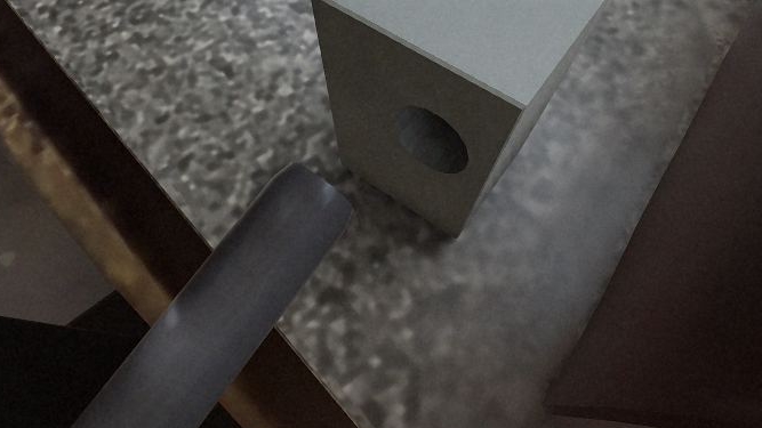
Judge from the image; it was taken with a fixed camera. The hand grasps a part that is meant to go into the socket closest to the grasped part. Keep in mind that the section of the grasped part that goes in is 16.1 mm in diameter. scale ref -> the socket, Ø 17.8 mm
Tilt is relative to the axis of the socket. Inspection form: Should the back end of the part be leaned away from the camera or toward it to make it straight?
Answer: The back end should be leaned 7° toward the camera.
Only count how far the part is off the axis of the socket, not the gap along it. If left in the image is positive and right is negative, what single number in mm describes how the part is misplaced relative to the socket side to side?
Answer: +10.1 mm
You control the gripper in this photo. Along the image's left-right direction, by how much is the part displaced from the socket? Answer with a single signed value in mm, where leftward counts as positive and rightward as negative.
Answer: +10.1 mm
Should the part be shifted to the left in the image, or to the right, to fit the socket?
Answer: It should be shifted to the right.
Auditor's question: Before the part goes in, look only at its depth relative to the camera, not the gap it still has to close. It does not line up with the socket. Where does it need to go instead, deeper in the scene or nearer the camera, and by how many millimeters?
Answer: Deeper in the scene, 0.9 mm
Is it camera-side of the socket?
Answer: Yes.
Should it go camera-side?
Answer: No.
